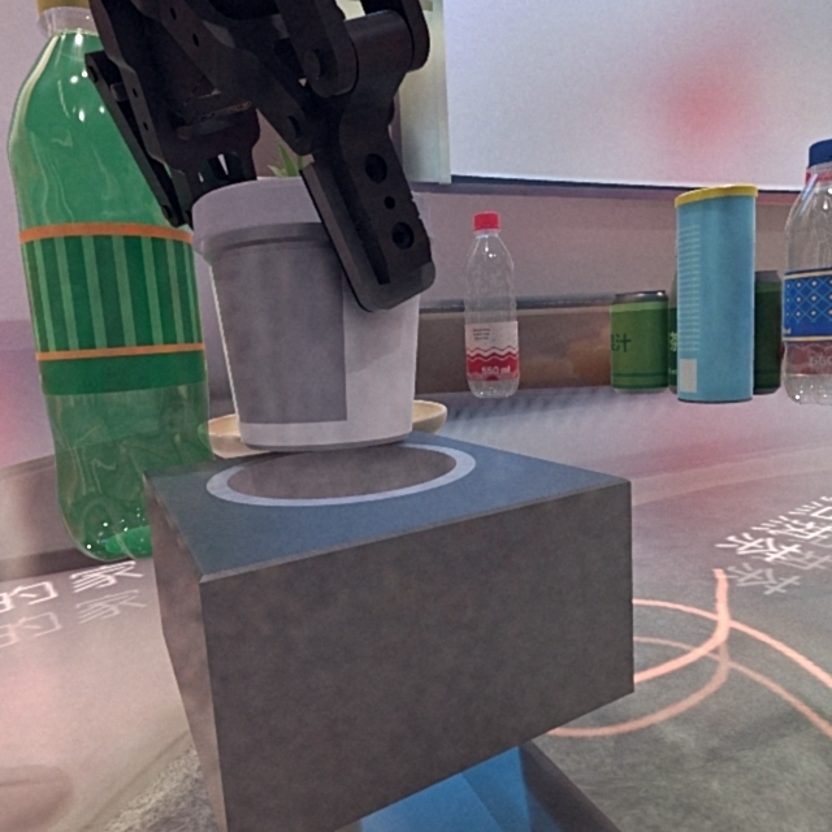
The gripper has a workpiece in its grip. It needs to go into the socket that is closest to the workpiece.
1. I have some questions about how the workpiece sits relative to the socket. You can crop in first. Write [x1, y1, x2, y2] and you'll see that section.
[100, 140, 570, 610]
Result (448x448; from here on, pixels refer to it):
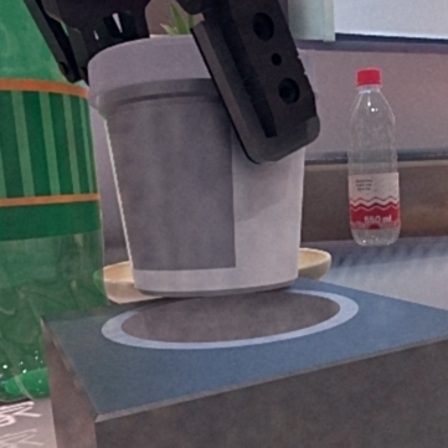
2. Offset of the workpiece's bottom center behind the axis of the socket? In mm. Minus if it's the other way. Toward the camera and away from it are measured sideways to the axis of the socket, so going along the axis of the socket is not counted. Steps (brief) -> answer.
Bottom at [218, 285], socket at [232, 313]
Gap along the axis ≈ 3.6 mm
Pushed straight in, it lands at [218, 296]
Its miss has a component of 17.5 px away from the viewer
Scale that way ≈ 0.65 px/mm
Offset = 17.5 / 0.65 = 26.9 mm
=> 26.9
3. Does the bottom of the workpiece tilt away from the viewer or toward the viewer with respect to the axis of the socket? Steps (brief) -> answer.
If it were straight, the workpiece would be seen about 81° from end-on
It's seen about 83° from end-on
Its rear end leans 83 - 81 = 2° away from the viewer, so its bottom points toward the viewer
=> Toward
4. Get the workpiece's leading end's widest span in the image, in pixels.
160 px
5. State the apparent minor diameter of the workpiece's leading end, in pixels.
18 px
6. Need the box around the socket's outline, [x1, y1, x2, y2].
[121, 292, 340, 342]
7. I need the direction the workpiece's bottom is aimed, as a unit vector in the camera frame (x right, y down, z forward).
[0.05, 1.00, 0.08]
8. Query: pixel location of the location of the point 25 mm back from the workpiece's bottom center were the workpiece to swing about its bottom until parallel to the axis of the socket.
[211, 208]
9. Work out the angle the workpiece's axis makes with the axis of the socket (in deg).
3°
